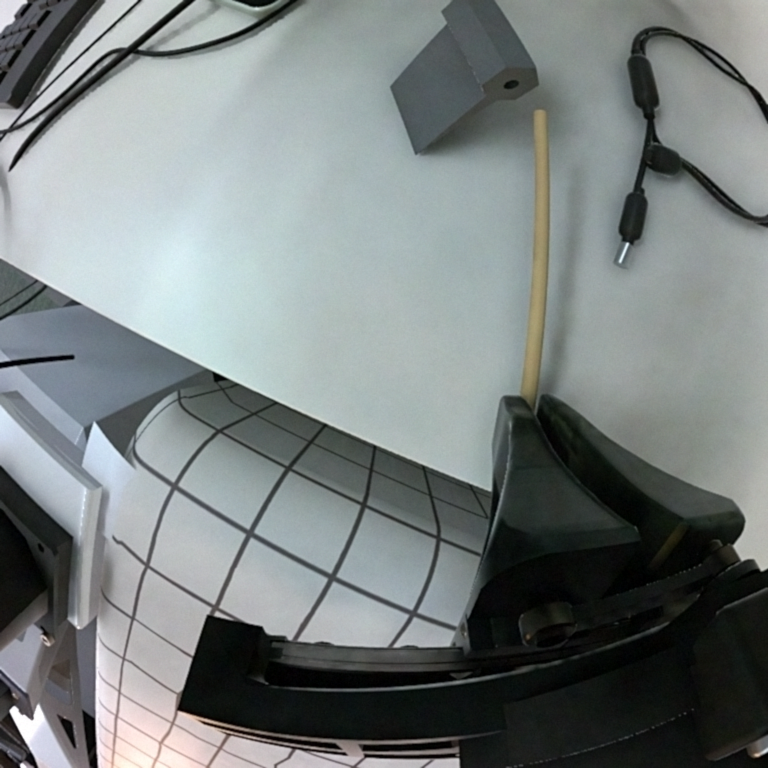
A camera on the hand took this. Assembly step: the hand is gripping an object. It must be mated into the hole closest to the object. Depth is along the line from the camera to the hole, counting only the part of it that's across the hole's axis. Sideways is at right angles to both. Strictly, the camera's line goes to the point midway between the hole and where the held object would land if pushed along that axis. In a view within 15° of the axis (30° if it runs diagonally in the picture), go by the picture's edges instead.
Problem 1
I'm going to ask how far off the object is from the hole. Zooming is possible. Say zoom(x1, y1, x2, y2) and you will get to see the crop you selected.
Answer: zoom(470, 50, 610, 190)
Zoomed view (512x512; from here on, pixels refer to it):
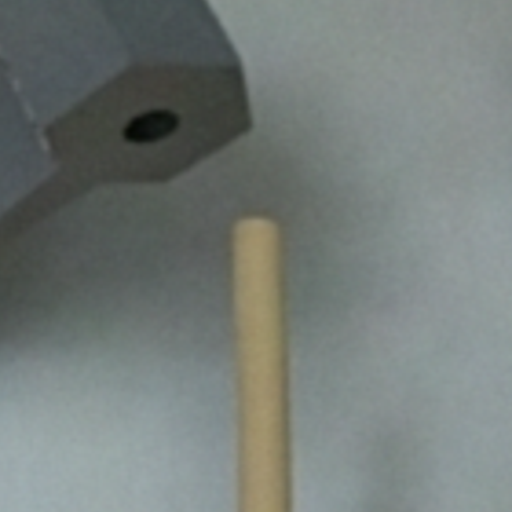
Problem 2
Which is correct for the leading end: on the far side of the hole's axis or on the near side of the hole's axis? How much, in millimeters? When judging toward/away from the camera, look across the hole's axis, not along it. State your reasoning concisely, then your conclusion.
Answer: Leading end at [256, 229], hole at [151, 127]
Gap along the axis ≈ 9.2 mm
Pushed straight in, it lands at [217, 150]
Its miss has a component of 44.6 px to the far side
Scale that way ≈ 5.69 px/mm
Offset = 44.6 / 5.69 = 7.8 mm
Final answer: Far side, 7.8 mm
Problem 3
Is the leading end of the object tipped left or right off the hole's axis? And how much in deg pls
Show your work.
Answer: Leading end at [256, 229]
20 mm back along its center line: [263, 430]
If it were straight, that would be at [341, 423]
The difference has a component of 75.2 px left
At about 11.32 px/mm, that's 75.2 / 11.32 = 6.6 mm
Its back end leans asin(6.6 / 20) = 19° that way, so its leading end points right
Final answer: Right, 19 deg
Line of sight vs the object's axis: 62 deg
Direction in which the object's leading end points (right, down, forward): [0.05, -0.97, -0.23]
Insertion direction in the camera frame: [-0.26, -0.96, -0.08]
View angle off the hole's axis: 58 deg
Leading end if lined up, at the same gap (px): [191, 209]
